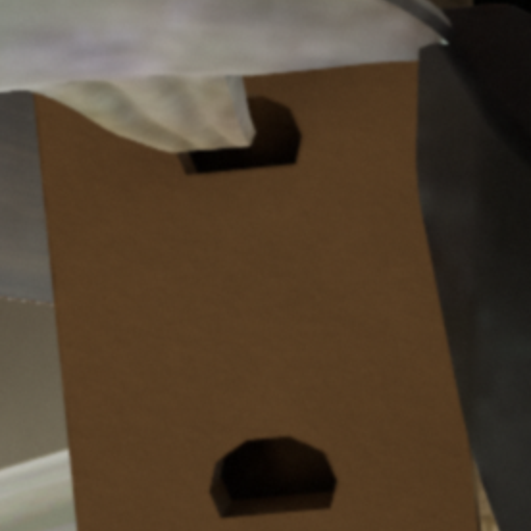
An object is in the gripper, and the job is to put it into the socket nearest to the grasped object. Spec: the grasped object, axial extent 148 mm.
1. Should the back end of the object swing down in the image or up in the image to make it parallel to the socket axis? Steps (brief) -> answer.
Leading end at [210, 134]
50 mm back along its center line: [170, 106]
If it were straight, that would be at [140, 124]
The difference has a component of 18.1 px up in the image
At about 11.74 px/mm, that's 18.1 / 11.74 = 1.5 mm
Its back end leans asin(1.5 / 50) = 2° that way, so its leading end points down in the image
Answer: Down
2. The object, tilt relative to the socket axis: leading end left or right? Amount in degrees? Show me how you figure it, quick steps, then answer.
Leading end at [210, 134]
50 mm back along its center line: [170, 106]
If it were straight, that would be at [140, 124]
The difference has a component of 30.7 px right
At about 11.64 px/mm, that's 30.7 / 11.64 = 2.6 mm
Its back end leans asin(2.6 / 50) = 3° that way, so its leading end points left
Answer: 3 degrees left
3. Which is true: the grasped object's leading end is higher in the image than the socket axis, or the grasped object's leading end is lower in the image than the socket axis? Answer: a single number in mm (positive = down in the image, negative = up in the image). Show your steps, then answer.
Leading end at [210, 134], socket at [236, 132]
Gap along the axis ≈ 12.3 mm
Pushed straight in, it lands at [223, 136]
Its miss has a component of 4.2 px down in the image
Scale that way ≈ 8.39 px/mm
Offset = 4.2 / 8.39 = 0.5 mm
Answer: 0.5
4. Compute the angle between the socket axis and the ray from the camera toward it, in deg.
6
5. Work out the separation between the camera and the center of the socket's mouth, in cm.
21.7 cm
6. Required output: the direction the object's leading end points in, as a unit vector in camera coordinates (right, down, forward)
[0.03, 0.04, 1.00]
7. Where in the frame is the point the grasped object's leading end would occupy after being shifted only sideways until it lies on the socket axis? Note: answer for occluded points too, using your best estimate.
[225, 130]
